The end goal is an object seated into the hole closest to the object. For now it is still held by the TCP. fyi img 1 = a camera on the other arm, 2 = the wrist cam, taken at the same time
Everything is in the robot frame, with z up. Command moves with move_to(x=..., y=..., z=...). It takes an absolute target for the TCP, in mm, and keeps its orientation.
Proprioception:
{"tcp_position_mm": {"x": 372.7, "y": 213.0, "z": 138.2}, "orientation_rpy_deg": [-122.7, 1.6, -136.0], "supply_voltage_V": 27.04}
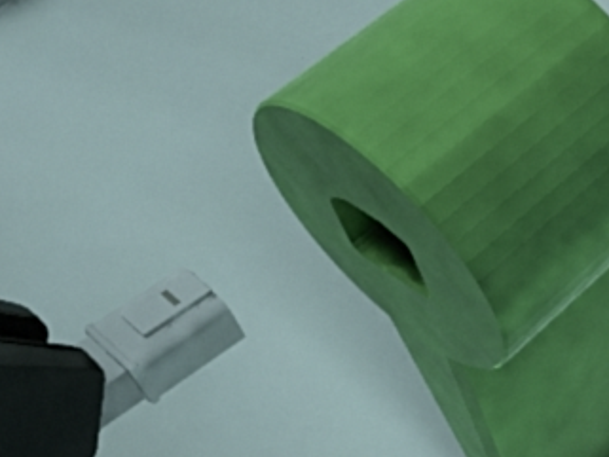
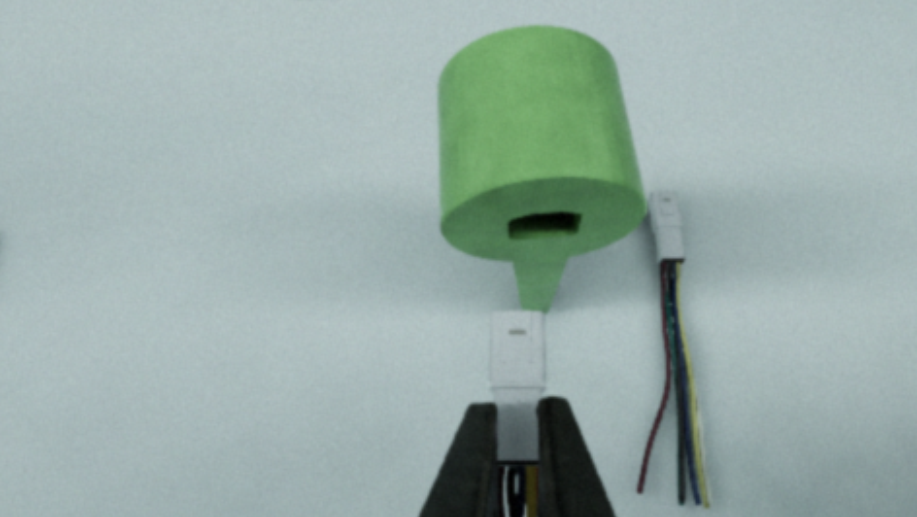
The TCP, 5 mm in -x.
move_to(x=367.7, y=213.0, z=138.2)
